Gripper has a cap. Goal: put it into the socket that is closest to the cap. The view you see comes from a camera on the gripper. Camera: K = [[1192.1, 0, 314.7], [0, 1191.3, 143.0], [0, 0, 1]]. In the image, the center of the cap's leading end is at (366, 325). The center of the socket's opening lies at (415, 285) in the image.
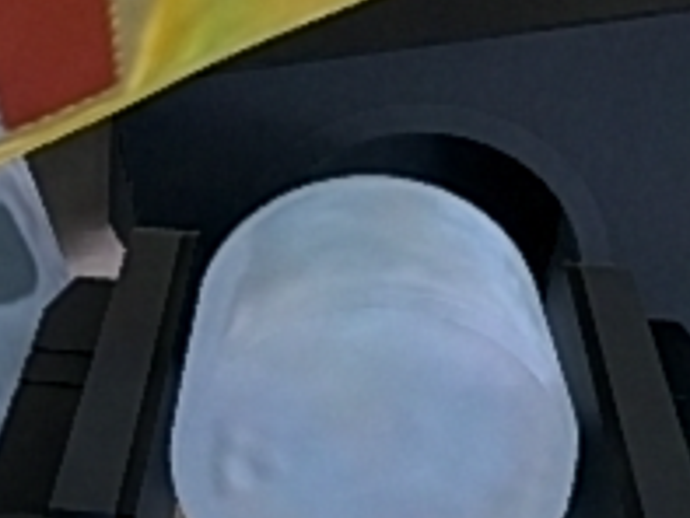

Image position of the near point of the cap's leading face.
(349, 170)
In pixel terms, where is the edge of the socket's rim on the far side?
(427, 421)
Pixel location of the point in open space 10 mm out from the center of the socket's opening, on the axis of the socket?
(422, 331)
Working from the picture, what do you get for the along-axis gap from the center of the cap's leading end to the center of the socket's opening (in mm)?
8.8 mm
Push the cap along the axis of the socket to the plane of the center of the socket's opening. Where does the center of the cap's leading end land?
(364, 284)
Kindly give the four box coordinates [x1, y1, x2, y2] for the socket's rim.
[251, 132, 582, 421]
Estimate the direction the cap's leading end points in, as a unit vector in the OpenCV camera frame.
[0.01, -0.40, 0.92]
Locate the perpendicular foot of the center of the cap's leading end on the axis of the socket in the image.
(421, 326)
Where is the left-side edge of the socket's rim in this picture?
(250, 300)
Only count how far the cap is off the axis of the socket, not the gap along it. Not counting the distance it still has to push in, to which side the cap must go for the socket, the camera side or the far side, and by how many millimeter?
To the far side, 0.7 mm.
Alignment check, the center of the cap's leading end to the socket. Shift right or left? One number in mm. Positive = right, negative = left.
6.0
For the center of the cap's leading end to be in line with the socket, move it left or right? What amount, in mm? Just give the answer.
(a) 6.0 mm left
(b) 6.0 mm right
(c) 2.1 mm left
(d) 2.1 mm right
b
